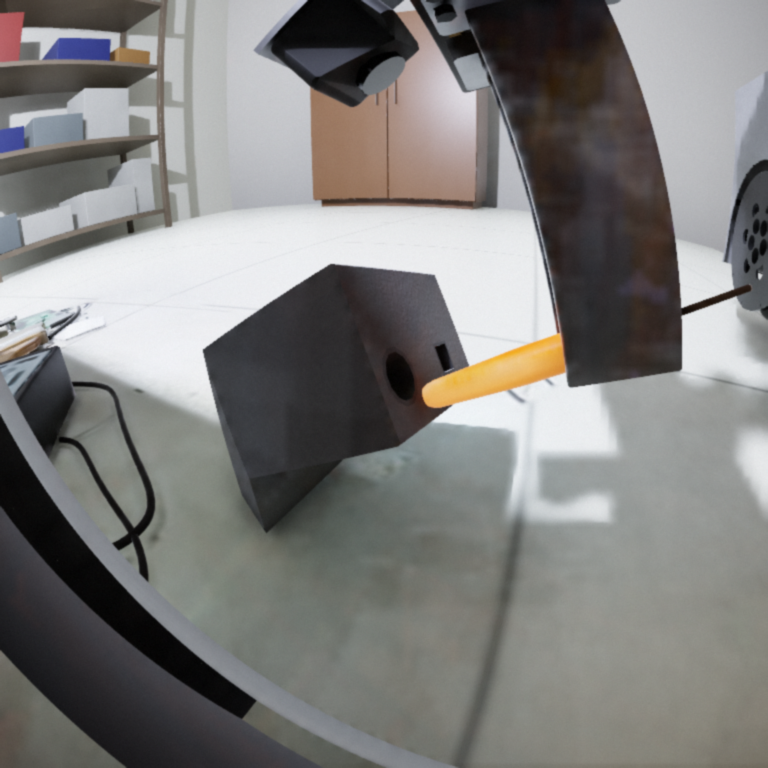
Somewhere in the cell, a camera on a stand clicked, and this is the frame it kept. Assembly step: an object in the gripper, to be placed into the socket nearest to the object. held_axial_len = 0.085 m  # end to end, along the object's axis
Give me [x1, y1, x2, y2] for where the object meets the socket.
[340, 300, 540, 500]
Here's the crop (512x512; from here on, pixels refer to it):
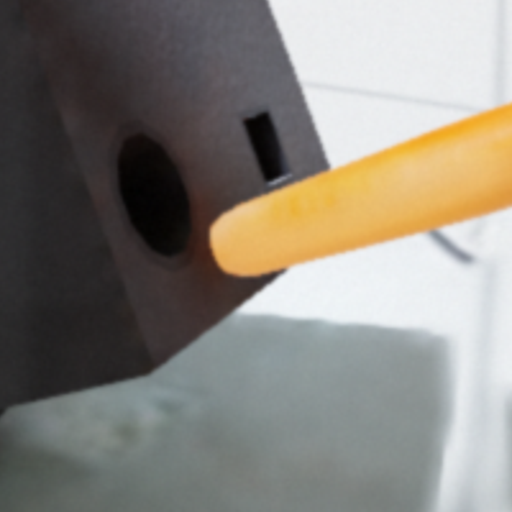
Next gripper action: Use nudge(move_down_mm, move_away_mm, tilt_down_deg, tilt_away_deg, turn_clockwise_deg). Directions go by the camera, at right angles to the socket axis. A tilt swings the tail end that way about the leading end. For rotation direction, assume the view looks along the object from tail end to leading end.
nudge(-6.8, -6.6, 0, -4, 0)
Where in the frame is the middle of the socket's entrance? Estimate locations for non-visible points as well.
[156, 194]
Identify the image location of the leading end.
[222, 248]
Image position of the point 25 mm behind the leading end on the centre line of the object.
[466, 169]
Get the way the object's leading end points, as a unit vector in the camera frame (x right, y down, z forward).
[-0.84, 0.29, 0.46]
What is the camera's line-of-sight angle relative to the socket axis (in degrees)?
61 deg
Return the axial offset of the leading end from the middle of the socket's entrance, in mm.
1 mm
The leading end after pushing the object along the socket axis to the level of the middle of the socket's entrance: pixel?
[209, 252]
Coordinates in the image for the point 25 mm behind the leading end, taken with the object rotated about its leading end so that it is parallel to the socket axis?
[463, 171]
